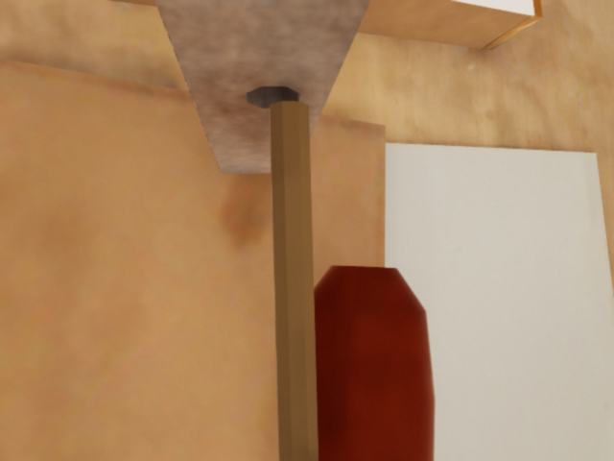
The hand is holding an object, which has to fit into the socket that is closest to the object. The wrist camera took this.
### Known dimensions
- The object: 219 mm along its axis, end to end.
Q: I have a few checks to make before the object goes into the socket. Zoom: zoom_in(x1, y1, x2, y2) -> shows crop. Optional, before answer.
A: zoom_in(210, 0, 420, 210)
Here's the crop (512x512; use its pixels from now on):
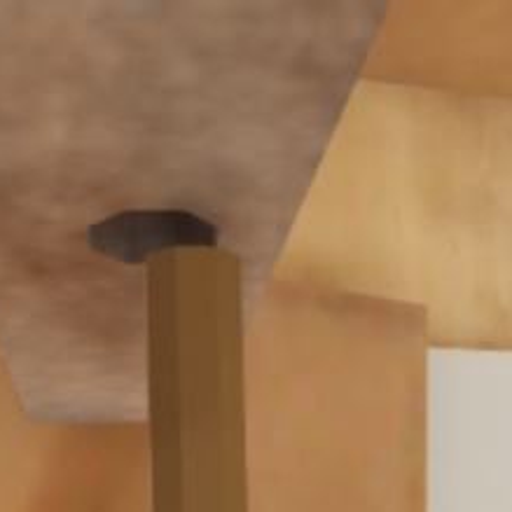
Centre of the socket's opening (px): (153, 238)
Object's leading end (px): (191, 261)
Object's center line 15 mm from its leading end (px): (196, 426)
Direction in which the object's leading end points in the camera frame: [-0.03, -1.00, 0.00]
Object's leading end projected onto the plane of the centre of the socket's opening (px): (190, 219)

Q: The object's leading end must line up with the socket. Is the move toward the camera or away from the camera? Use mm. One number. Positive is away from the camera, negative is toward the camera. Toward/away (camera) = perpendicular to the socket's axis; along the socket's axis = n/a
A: 4

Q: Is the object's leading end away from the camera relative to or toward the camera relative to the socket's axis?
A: Toward

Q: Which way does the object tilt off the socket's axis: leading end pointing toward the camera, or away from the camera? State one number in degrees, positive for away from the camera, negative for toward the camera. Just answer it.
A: -5
